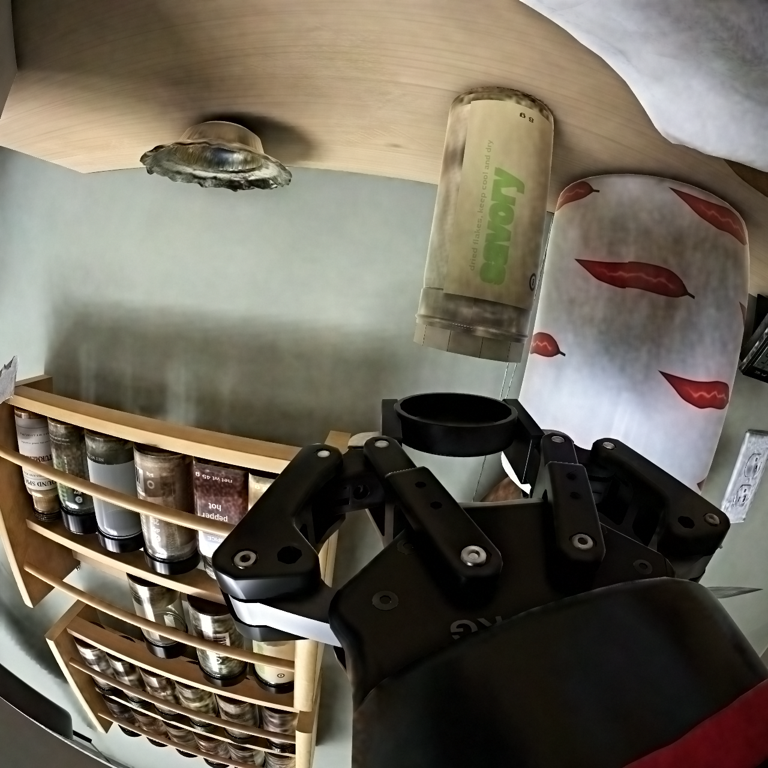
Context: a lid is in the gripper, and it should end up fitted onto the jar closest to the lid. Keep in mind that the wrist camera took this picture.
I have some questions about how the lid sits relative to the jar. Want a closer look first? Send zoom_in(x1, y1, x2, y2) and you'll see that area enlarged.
zoom_in(360, 260, 570, 470)
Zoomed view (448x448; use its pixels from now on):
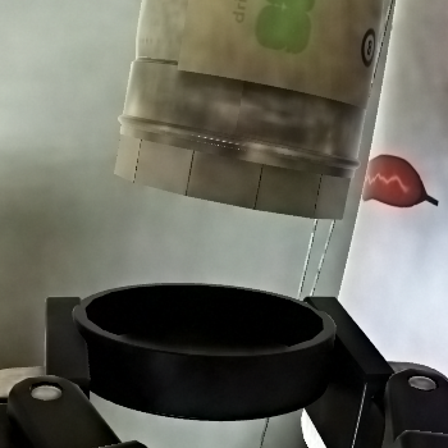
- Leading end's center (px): (204, 313)
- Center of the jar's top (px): (229, 193)
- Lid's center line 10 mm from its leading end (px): (201, 363)
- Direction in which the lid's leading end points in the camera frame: [0.02, -0.98, -0.22]
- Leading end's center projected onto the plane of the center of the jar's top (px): (228, 194)
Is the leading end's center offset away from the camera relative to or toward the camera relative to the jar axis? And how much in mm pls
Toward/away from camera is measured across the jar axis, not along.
Hard to tell from this view: somewhere between 12.0 mm toward and 1.0 mm away. I'd look again from closer, or from another side.
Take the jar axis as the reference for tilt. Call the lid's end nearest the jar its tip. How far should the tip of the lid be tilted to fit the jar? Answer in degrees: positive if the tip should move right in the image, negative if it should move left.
+8°
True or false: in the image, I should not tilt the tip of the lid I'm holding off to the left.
True
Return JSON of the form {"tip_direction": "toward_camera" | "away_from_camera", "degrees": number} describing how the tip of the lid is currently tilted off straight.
{"tip_direction": "toward_camera", "degrees": 3}
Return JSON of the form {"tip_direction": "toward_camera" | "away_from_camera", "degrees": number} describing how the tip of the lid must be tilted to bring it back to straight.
{"tip_direction": "away_from_camera", "degrees": 3}
